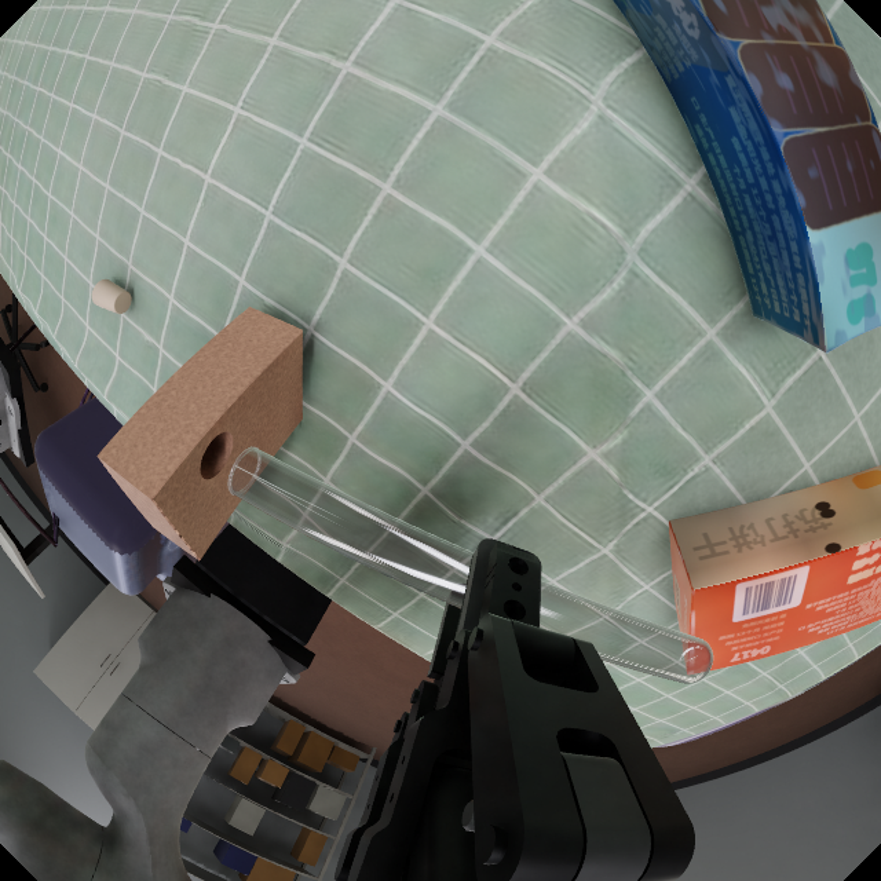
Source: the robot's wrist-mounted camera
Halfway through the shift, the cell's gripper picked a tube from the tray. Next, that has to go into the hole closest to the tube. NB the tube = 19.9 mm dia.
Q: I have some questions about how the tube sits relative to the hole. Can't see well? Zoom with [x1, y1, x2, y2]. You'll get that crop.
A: [130, 320, 410, 600]
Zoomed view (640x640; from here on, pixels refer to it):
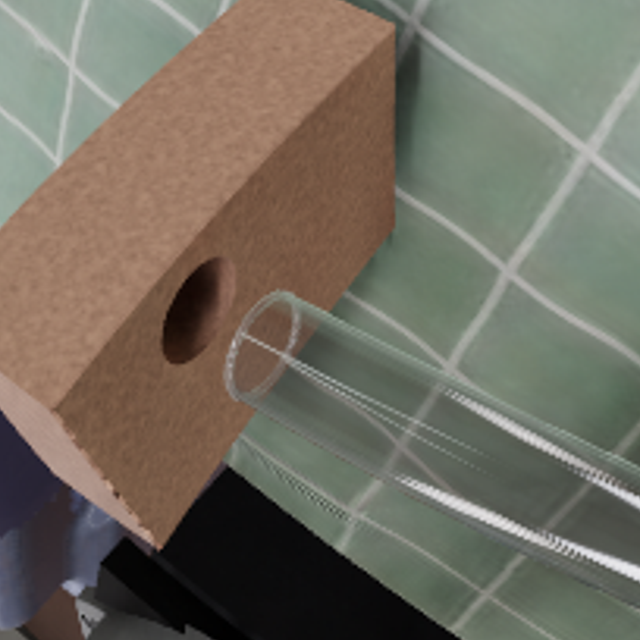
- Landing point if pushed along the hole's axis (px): (197, 306)
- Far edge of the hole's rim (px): (222, 324)
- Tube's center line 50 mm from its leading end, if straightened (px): (527, 491)
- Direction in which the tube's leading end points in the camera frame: [-0.91, -0.40, 0.08]
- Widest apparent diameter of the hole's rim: 120 px
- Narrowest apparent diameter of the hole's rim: 55 px
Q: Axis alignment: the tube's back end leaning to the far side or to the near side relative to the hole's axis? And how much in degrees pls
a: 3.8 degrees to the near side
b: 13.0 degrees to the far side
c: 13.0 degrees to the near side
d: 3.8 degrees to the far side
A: a
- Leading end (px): (260, 344)
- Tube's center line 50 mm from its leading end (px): (527, 485)
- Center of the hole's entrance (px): (200, 311)
